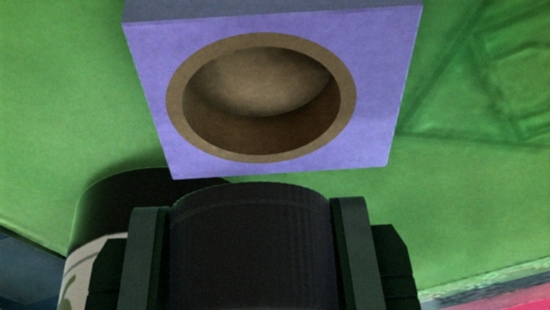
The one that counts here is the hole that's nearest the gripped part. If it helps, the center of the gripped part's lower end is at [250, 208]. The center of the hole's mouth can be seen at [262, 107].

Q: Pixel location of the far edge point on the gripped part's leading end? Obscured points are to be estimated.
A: [252, 231]
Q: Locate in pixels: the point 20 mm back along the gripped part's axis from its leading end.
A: [254, 308]
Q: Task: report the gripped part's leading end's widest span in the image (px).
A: 160 px
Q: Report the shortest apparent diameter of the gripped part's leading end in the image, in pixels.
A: 54 px
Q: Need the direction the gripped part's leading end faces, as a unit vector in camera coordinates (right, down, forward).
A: [-0.05, -0.90, 0.42]
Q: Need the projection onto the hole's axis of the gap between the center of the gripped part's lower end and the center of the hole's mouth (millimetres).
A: 28 mm
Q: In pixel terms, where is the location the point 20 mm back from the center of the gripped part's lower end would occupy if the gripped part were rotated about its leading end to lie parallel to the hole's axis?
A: [253, 302]
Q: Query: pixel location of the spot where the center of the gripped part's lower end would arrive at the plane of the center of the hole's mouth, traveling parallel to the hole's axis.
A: [248, 107]
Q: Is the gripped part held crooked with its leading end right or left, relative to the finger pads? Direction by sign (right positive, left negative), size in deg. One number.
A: 0
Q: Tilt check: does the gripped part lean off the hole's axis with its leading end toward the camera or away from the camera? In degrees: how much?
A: toward, 12°
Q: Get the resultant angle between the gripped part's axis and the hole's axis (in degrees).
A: 12°
